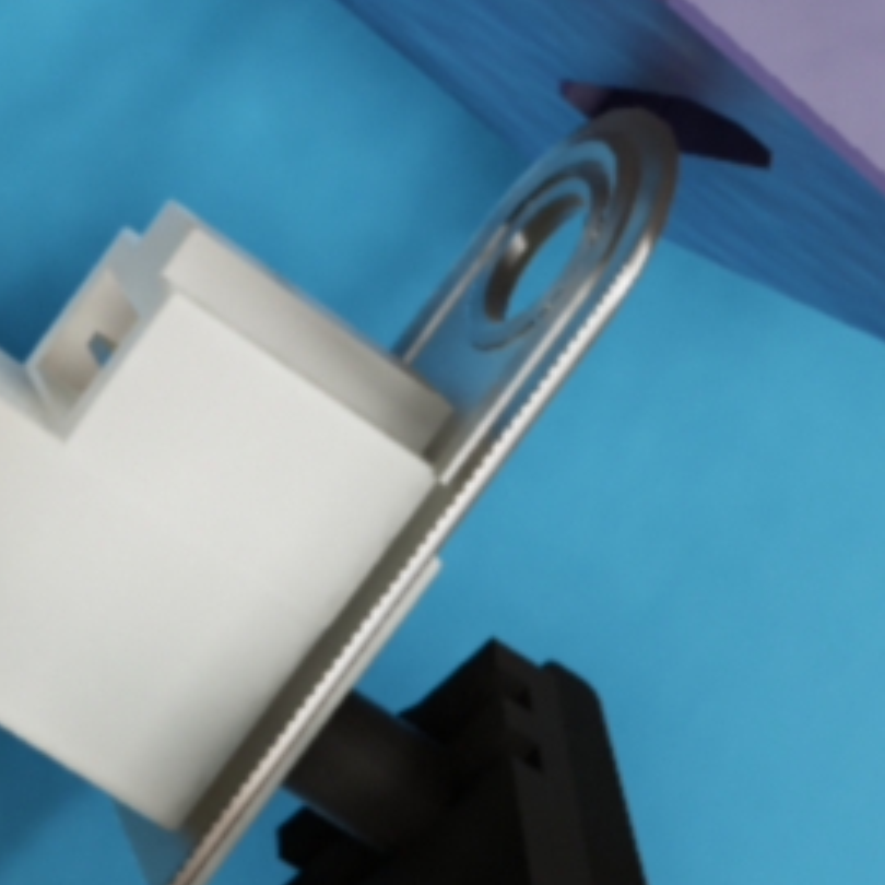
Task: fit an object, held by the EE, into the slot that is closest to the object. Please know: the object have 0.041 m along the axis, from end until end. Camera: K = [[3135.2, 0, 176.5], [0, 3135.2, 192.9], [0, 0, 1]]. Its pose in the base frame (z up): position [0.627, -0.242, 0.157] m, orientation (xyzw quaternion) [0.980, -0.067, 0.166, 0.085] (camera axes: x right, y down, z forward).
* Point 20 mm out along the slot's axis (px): (401, 467)

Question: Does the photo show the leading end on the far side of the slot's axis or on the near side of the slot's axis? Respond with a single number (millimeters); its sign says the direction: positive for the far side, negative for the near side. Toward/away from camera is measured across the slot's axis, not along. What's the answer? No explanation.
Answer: -3
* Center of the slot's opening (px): (659, 121)

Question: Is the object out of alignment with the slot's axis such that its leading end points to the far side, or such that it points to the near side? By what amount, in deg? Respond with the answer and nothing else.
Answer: Near side, 9°

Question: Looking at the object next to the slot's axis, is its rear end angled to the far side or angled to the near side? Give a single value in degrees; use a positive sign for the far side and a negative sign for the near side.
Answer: 9
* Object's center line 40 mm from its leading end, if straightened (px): (122, 830)
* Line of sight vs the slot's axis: 78°
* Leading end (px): (655, 116)

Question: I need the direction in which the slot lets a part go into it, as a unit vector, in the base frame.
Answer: [0.72, 0.69, 0.00]
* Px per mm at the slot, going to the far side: 4.4

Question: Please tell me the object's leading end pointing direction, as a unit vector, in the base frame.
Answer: [0.66, 0.74, 0.14]
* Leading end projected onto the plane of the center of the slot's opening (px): (660, 108)
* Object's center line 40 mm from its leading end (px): (138, 814)
